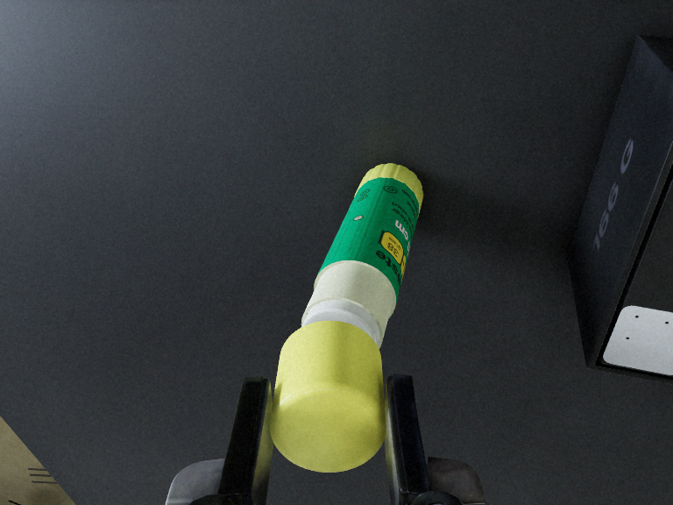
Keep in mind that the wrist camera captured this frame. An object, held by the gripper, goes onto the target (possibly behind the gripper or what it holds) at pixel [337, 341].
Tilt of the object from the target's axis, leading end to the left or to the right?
left

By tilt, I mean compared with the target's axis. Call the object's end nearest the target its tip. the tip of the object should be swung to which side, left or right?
right

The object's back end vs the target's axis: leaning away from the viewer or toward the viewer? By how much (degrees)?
toward, 8°

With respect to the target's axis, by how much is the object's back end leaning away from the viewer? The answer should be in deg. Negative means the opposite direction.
-8
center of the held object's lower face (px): (330, 362)
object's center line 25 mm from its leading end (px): (328, 421)
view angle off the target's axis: 42°
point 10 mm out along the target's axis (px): (330, 362)
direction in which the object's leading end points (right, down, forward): [0.02, -0.46, 0.89]
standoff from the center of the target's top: 10 mm
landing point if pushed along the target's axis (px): (338, 341)
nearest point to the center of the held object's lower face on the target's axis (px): (330, 362)
